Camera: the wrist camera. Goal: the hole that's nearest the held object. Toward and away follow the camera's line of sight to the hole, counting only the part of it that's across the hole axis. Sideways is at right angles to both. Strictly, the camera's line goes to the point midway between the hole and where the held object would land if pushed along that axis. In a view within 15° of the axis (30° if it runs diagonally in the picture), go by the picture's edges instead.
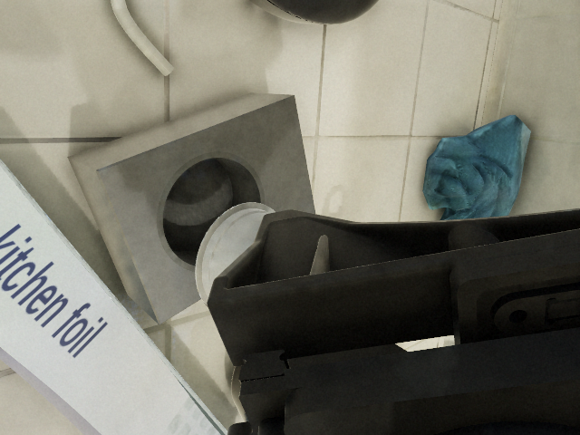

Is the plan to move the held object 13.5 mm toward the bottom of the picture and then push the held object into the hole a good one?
No. That move goes the wrong way. Tilt the held object's rear end 4.1° toward the bottom of the picture and 2.2° to the near side, pivoting on its leading end. Move the held object 13.5 mm toward the top of the picture. Then slide it straight in.
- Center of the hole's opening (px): (215, 213)
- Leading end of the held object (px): (245, 260)
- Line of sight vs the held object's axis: 42.7°
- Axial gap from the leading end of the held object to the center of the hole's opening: 36.9 mm
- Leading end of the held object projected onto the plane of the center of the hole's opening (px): (202, 237)
